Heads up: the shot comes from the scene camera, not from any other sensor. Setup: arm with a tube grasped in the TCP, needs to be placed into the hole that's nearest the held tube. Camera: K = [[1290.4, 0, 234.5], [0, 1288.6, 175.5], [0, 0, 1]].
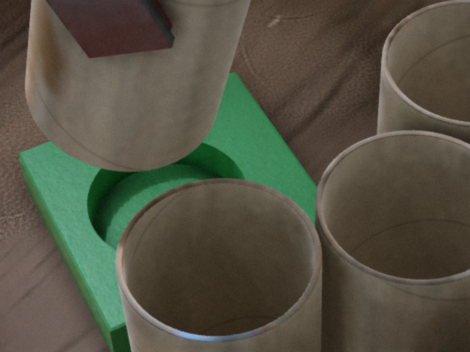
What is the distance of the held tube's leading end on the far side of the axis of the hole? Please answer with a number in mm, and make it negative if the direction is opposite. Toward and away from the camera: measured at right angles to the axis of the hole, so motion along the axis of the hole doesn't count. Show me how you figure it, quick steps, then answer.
Lower end at x=123, y=89, hole at x=167, y=197
Gap along the axis ≈ 91.6 mm
Pushed straight in, it lands at x=149, y=263
Its miss has a component of 63.2 px nearer to the camera
Scale that way ≈ 2.06 px/mm
Offset = 63.2 / 2.06 = 30.7 mm
So: -30.7

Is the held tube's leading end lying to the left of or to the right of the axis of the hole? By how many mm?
10.1 mm left

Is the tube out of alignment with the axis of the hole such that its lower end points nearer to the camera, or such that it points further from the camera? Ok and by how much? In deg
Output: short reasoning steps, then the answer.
If it were straight, the tube would be seen about 45° from end-on
It's seen about 36° from end-on
Its top leans 45 - 36 = 9° nearer to the camera, so its lower end points further from the camera
So: 9° further

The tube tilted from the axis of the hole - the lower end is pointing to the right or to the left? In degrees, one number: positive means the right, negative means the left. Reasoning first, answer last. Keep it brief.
Lower end at x=123, y=89
10 mm back along its center line: x=126, y=71
If it were straight, that would be at x=119, y=67
The difference has a component of 6.4 px to the right
At about 3.24 px/mm, that's 6.4 / 3.24 = 2.0 mm
Its top leans asin(2.0 / 10) = 12° that way, so its lower end points to the left
So: -12
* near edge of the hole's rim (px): x=176, y=261
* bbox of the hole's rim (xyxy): [87, 138, 248, 262]
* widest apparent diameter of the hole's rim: 161 px
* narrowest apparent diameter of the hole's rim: 122 px
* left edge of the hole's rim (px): x=87, y=208
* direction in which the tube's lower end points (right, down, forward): [-0.18, 0.53, 0.83]
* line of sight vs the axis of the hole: 40°
